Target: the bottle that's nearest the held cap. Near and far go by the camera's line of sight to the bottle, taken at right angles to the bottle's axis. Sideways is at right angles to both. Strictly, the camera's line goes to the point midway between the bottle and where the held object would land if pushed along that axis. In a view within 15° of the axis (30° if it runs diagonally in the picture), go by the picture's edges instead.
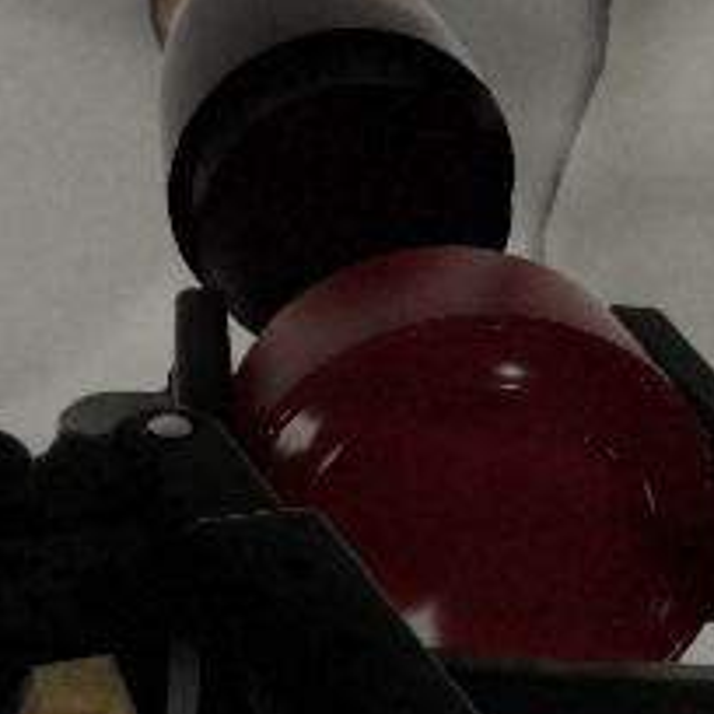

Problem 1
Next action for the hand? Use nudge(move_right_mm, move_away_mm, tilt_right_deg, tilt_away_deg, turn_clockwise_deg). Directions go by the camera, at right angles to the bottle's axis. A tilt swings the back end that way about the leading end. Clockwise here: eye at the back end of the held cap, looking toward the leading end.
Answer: nudge(0.2, -12.1, 0, 10, 0)
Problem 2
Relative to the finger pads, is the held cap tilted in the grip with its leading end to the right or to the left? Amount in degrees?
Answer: 0 degrees
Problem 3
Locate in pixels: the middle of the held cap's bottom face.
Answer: [435, 448]
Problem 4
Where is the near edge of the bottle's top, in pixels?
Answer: [302, 93]
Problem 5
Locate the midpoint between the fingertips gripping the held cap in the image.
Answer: [403, 356]
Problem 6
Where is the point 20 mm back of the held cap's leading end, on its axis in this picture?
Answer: [471, 542]
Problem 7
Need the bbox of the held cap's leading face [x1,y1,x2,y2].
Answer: [219, 245, 659, 632]
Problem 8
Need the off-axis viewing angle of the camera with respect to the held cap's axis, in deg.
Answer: 29 degrees
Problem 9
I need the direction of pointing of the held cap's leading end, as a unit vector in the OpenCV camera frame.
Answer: [0.08, -0.30, 0.95]
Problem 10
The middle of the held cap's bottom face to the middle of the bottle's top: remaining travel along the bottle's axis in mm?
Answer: 32.9 mm
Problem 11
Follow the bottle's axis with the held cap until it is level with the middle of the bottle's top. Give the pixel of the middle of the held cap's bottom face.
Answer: [379, 301]
